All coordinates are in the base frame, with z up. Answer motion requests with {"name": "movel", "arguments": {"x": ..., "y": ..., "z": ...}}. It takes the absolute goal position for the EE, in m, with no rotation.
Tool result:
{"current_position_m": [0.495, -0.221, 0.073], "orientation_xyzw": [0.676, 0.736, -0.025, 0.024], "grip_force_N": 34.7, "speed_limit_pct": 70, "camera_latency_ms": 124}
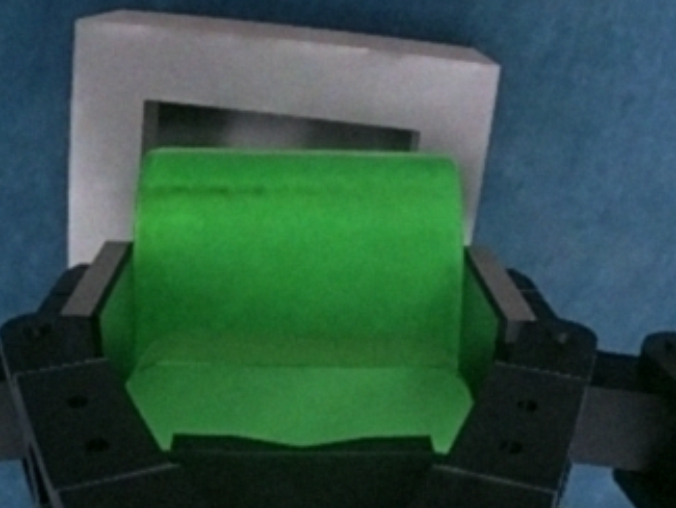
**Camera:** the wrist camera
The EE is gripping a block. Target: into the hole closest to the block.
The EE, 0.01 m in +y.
{"name": "movel", "arguments": {"x": 0.495, "y": -0.211, "z": 0.073}}

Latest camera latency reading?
124 ms
